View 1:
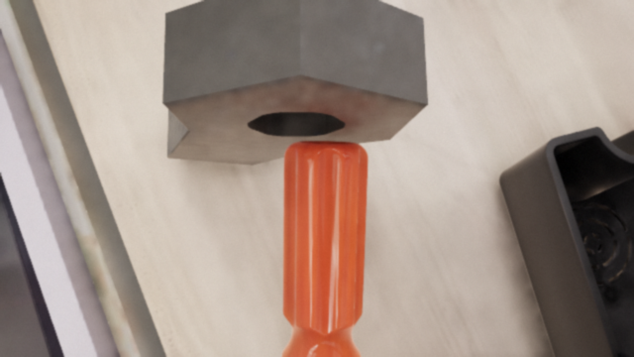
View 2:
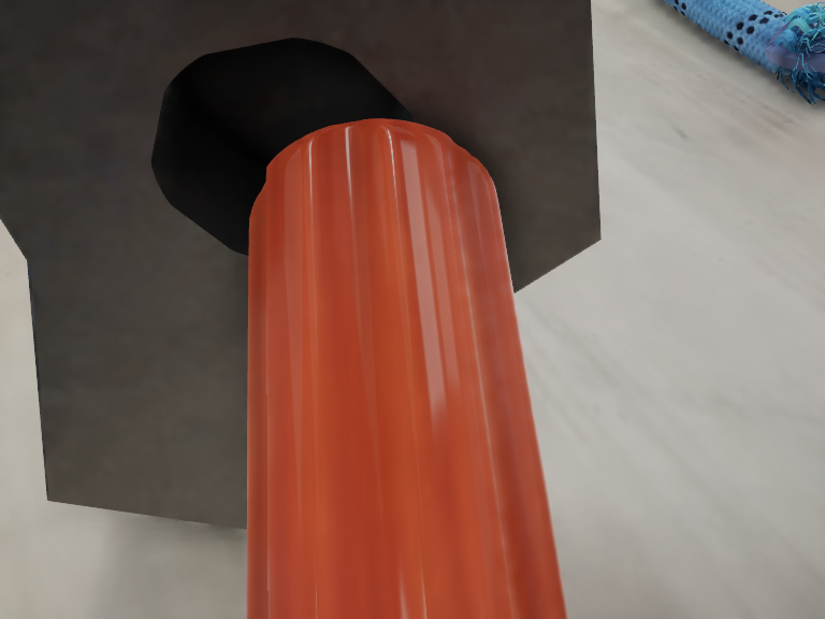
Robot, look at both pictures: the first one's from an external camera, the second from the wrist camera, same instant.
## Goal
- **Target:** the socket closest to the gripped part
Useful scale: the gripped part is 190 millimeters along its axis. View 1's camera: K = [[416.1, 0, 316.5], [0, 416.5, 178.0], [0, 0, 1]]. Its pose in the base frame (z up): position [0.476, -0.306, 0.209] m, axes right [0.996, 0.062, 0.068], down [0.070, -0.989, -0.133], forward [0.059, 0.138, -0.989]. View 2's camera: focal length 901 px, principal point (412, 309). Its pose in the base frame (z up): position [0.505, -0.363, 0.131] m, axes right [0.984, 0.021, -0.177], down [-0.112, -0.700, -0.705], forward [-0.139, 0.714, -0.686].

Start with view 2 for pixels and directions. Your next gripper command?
Tilt the gripped part's back end 3° left and 15° toward the camera, pivoting on its leading end. Move the gripped part 10.4 mm left. Then guide it straight in.
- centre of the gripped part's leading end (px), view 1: (326, 142)
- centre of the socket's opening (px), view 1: (296, 125)
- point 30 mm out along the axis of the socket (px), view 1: (297, 212)
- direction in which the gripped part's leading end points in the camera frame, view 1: [0.02, -0.99, -0.14]
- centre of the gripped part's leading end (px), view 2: (371, 183)
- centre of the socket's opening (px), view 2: (287, 160)
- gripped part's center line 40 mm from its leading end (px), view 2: (396, 500)
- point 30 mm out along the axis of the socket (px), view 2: (274, 329)
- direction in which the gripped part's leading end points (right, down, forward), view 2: [-0.09, -0.86, 0.51]
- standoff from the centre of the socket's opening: 5.4 mm
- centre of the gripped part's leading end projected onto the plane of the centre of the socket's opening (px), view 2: (370, 157)
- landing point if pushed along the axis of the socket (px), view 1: (325, 127)
